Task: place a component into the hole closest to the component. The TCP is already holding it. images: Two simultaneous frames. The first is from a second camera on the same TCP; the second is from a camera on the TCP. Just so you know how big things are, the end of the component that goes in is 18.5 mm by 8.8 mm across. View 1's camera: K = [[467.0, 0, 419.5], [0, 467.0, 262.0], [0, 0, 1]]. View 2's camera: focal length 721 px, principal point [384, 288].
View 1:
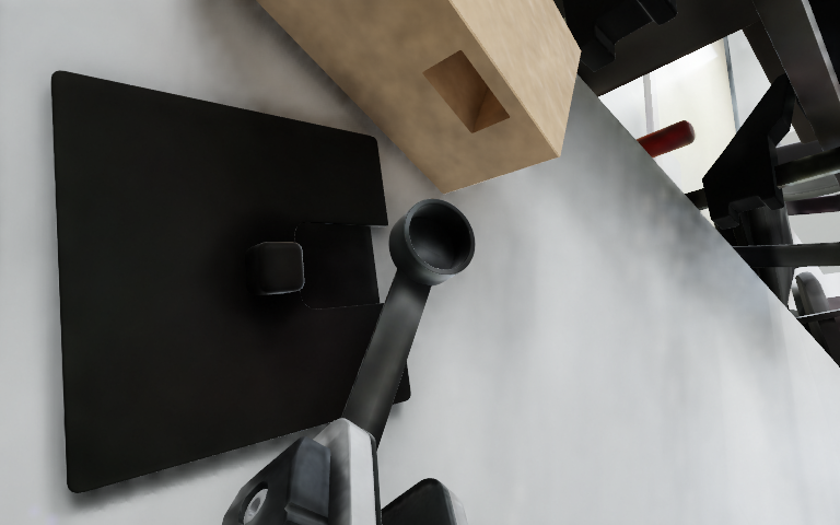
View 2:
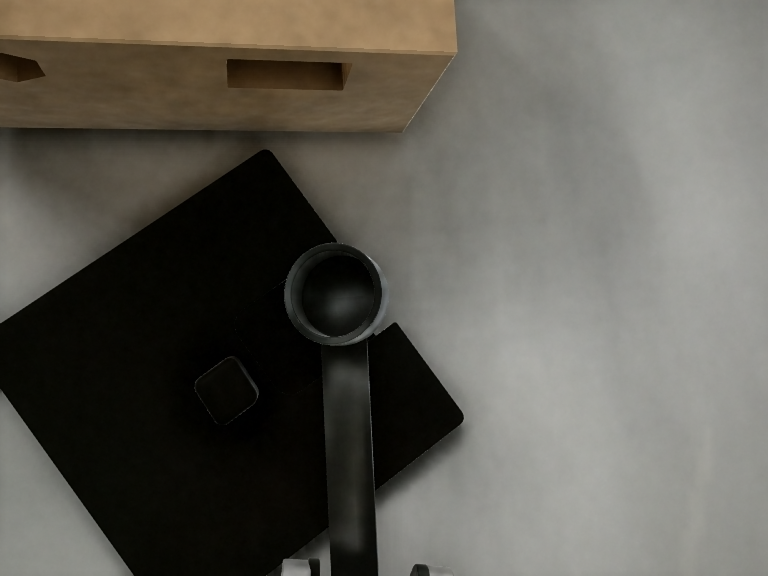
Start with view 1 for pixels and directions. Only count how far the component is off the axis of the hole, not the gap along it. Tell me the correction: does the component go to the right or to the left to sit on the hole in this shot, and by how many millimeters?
To the left, 4 millimeters

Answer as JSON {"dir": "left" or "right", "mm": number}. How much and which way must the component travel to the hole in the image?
{"dir": "left", "mm": 4}

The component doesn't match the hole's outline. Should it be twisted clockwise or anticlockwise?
clockwise

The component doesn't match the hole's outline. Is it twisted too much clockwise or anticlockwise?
anticlockwise

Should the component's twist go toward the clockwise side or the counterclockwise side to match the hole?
clockwise

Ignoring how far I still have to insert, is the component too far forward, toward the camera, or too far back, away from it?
It's too far back.

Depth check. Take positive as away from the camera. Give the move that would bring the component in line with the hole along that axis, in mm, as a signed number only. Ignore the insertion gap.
-8
